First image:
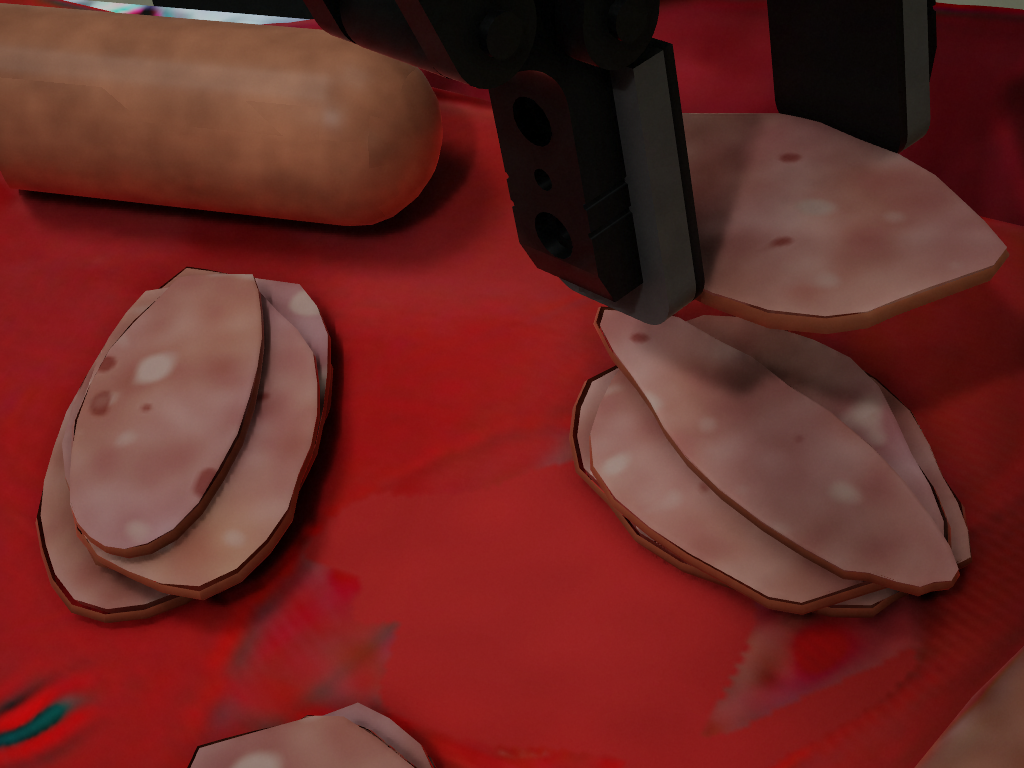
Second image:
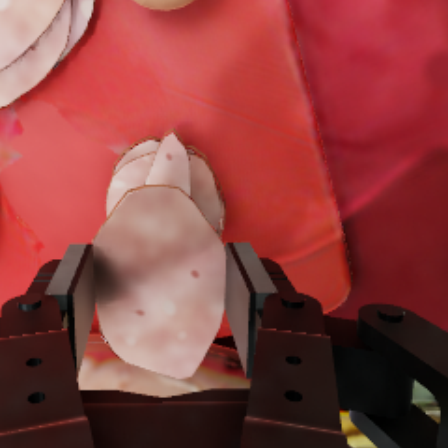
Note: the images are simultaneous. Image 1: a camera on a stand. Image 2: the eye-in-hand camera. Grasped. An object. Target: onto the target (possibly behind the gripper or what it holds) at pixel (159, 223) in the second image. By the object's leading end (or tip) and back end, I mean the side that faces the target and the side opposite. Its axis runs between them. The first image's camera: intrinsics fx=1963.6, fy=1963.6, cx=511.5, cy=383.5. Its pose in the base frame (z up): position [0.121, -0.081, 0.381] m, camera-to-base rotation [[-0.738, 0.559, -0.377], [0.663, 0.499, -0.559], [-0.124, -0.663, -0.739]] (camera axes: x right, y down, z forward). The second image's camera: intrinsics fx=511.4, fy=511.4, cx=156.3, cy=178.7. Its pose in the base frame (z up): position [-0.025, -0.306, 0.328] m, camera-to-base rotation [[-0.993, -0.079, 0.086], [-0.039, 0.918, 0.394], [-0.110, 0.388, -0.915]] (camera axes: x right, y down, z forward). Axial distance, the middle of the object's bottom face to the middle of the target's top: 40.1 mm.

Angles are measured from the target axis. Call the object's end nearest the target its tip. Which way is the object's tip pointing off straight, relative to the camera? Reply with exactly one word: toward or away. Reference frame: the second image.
away

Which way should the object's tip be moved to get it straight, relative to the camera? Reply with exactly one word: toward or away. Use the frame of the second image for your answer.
toward

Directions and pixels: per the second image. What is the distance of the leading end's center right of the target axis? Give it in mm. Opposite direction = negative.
4

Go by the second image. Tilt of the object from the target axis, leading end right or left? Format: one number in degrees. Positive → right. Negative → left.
-5

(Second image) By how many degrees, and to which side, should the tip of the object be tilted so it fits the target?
5° to the right

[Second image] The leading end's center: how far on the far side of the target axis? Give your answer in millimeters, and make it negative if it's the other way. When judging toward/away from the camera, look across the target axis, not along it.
-1

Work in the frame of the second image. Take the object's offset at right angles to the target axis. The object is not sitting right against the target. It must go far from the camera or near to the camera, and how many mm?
Far from the camera, by 1 mm.
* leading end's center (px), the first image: (764, 221)
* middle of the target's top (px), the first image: (757, 435)
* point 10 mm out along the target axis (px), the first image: (754, 390)
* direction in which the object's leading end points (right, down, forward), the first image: [0.13, 0.78, 0.61]
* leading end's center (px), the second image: (158, 283)
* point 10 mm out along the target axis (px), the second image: (156, 236)
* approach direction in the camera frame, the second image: [0.11, -0.39, 0.92]
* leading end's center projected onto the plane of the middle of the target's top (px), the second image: (170, 222)
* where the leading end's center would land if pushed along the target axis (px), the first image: (771, 417)

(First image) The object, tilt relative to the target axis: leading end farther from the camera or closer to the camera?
closer

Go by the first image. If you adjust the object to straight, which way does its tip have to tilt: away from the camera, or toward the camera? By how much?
Away from the camera, 10 degrees
